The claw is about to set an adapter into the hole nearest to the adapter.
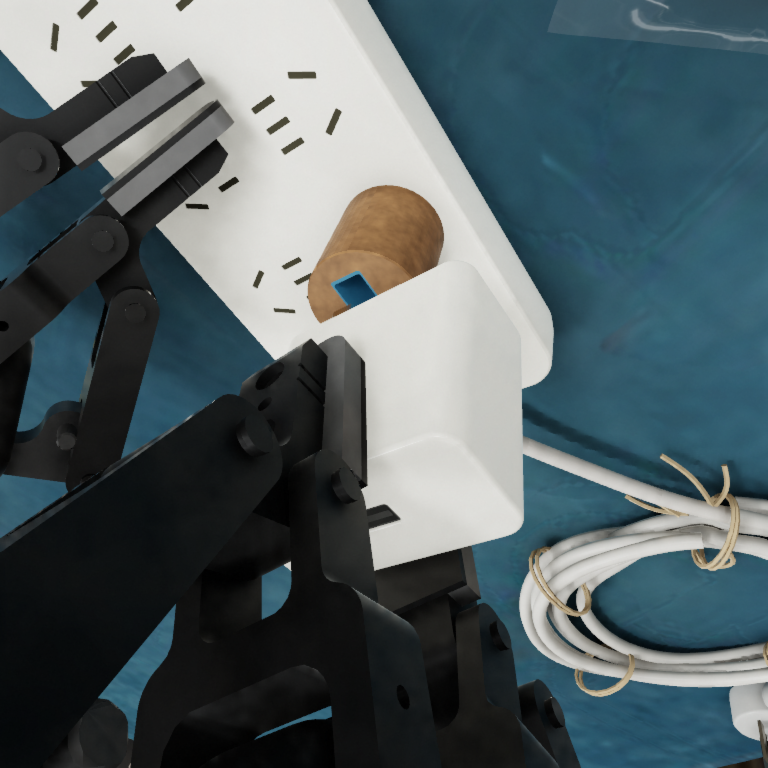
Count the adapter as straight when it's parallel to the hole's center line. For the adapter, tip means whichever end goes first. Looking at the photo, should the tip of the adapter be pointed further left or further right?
It should be pointed further right.

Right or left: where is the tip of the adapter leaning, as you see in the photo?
left

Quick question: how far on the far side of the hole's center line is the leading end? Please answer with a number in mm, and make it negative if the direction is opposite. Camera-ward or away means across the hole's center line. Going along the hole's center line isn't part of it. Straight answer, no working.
4.0

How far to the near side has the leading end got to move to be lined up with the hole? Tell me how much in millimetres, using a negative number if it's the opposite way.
4.0
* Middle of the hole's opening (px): (364,303)
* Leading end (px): (358,326)
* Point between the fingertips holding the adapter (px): (361,442)
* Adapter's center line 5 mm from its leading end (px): (355,338)
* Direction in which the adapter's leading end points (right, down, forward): [0.14, -0.68, 0.72]
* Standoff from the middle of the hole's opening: 4.6 mm
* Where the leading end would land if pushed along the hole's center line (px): (362,315)
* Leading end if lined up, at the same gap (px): (360,313)
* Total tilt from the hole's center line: 5°
